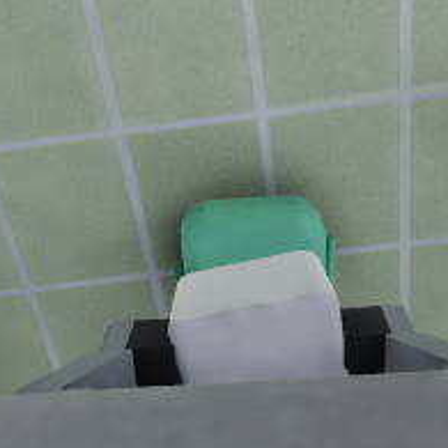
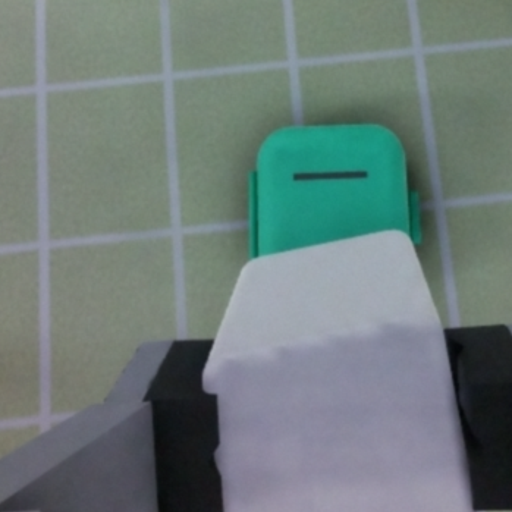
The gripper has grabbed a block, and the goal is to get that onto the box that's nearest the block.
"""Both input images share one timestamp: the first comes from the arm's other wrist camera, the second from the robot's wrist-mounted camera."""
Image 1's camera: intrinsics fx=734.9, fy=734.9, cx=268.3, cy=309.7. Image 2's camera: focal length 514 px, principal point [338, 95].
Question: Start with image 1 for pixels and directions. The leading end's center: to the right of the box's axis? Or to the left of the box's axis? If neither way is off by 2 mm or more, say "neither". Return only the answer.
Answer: neither
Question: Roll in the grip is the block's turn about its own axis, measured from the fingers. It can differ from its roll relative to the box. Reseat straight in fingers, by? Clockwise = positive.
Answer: +9°
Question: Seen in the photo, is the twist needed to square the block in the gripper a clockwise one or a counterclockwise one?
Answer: It's a clockwise twist.
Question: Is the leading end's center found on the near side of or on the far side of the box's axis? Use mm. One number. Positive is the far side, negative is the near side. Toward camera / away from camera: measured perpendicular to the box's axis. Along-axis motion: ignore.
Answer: -16.0
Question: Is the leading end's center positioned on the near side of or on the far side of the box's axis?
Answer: Near side
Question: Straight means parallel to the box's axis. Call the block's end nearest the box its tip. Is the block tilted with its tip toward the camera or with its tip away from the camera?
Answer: It's tilted 11° with its tip away from the camera.
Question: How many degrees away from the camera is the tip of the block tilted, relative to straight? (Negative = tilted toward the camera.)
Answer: 11°
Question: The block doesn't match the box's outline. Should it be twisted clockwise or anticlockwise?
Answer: clockwise
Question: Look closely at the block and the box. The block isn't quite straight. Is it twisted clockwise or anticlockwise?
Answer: anticlockwise
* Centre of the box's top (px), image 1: [258, 297]
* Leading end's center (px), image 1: [259, 321]
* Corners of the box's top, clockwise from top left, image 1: [188, 231], [320, 223], [320, 355], [204, 363]
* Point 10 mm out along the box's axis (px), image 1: [260, 318]
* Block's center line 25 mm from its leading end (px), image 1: [260, 375]
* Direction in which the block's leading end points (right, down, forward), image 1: [-0.03, -0.43, 0.90]
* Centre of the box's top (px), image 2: [332, 224]
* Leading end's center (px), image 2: [338, 324]
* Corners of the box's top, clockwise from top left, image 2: [262, 137], [395, 132], [406, 316], [265, 322]
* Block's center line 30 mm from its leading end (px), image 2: [346, 432]
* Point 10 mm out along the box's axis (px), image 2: [332, 228]
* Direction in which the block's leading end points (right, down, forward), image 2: [-0.04, -0.03, 1.00]
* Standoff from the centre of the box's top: 32.3 mm
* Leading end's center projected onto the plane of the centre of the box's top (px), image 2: [337, 289]
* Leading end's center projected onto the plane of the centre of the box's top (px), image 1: [253, 250]
